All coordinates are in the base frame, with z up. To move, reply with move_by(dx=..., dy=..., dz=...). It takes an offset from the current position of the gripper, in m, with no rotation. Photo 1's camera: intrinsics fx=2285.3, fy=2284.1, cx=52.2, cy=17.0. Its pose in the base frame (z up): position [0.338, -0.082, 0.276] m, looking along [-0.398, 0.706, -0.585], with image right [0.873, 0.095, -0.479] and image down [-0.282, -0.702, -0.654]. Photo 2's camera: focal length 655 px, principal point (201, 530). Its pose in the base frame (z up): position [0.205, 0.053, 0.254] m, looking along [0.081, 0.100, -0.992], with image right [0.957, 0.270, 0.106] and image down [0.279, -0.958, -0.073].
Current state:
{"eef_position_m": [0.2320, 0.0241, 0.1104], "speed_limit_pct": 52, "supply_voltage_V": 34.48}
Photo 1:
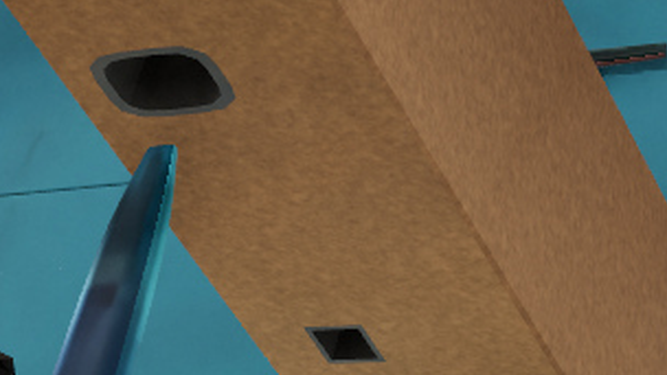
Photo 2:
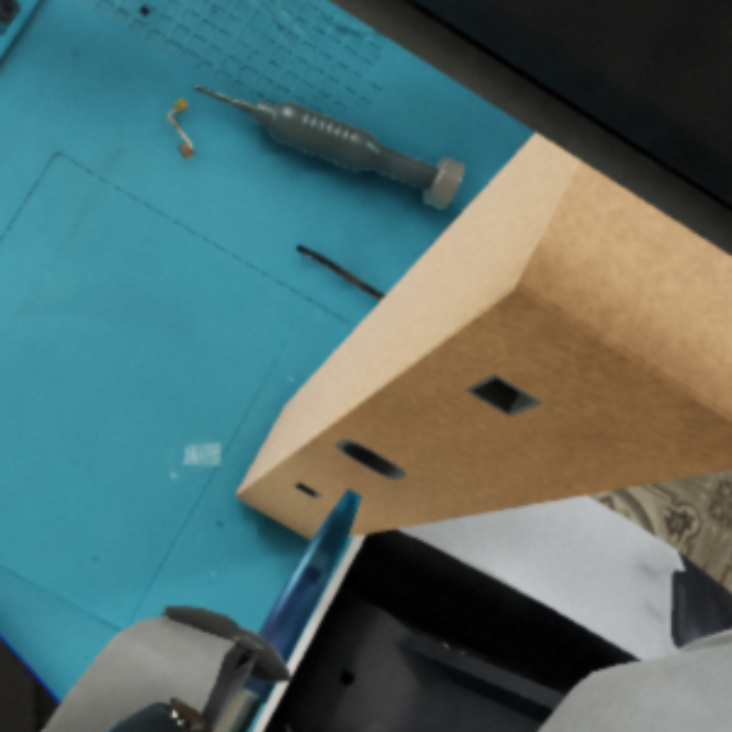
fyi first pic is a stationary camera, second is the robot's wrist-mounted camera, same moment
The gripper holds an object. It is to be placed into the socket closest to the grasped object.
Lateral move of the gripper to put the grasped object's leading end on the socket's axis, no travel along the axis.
move_by(dx=-0.0010, dy=0.0002, dz=0.0026)
